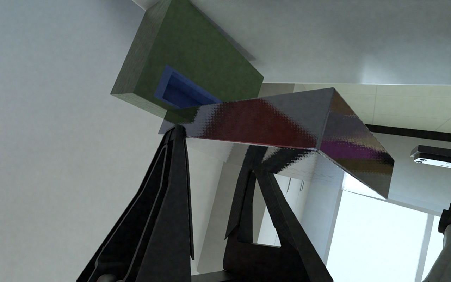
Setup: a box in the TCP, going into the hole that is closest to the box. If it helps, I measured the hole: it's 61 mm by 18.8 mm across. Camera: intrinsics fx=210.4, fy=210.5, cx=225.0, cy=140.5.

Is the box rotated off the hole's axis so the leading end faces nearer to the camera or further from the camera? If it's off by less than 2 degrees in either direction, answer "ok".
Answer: Further
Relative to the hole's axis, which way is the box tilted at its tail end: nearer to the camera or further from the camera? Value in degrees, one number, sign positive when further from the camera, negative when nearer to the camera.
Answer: -6.5
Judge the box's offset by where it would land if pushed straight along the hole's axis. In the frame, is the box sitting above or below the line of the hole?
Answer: Below
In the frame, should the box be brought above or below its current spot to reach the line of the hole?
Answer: Above
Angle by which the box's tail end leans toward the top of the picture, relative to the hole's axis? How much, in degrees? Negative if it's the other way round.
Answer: 4.2
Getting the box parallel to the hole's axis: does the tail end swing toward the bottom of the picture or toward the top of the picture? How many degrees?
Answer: Down, 4.2 degrees
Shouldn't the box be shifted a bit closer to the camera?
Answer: No
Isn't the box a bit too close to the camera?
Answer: Yes
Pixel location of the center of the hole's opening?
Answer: (202, 105)
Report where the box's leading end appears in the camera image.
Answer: (200, 139)
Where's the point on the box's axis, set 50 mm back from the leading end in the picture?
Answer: (251, 144)
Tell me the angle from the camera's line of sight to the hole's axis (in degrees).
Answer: 37.5 degrees
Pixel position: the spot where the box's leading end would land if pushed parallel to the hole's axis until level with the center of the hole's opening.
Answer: (193, 137)
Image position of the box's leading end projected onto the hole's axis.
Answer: (209, 105)
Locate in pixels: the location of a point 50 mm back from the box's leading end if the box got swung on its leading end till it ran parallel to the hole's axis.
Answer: (257, 151)
